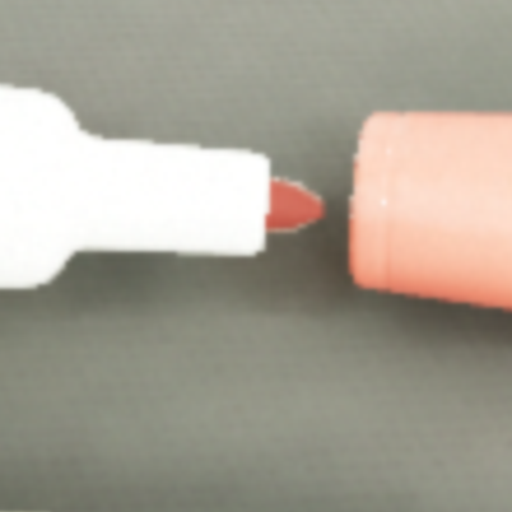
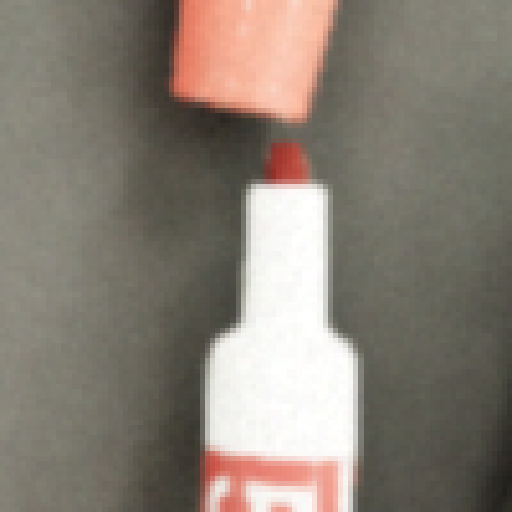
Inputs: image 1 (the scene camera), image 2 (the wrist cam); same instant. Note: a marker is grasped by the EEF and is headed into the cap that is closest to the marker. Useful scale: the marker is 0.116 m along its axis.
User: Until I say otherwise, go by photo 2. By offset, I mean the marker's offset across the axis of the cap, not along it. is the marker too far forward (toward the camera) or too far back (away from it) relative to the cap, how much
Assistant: too far forward, 3.1 mm
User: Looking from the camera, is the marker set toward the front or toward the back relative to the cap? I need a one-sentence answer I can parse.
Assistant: It is set toward the front.
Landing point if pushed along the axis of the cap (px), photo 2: (291, 119)
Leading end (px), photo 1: (321, 208)
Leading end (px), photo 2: (286, 142)
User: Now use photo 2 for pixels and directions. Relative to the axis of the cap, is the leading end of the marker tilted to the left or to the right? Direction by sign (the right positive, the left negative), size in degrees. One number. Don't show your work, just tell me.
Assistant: -10.3
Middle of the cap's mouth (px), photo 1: (362, 199)
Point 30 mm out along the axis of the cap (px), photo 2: (190, 355)
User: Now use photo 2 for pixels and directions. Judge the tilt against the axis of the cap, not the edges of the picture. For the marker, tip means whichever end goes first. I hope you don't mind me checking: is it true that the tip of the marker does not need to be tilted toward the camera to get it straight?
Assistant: No
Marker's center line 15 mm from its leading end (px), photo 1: (149, 197)
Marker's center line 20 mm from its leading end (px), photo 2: (284, 317)
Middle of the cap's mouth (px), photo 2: (238, 108)
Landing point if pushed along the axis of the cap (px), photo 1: (352, 210)
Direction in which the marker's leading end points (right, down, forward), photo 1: [0.99, 0.07, 0.12]
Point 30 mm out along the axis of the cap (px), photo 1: (34, 173)
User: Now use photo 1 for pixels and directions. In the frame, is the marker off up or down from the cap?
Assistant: down
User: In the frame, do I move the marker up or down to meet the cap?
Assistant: up
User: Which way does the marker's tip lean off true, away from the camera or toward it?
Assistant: Away
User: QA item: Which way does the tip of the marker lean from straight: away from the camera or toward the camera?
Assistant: The tip leans 12.2° away from the camera.
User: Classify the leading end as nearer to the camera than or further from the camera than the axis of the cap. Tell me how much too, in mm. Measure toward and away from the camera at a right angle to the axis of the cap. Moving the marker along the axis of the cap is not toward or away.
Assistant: 6.8 mm nearer
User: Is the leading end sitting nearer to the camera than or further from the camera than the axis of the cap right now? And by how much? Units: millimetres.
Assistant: 6.8 mm nearer
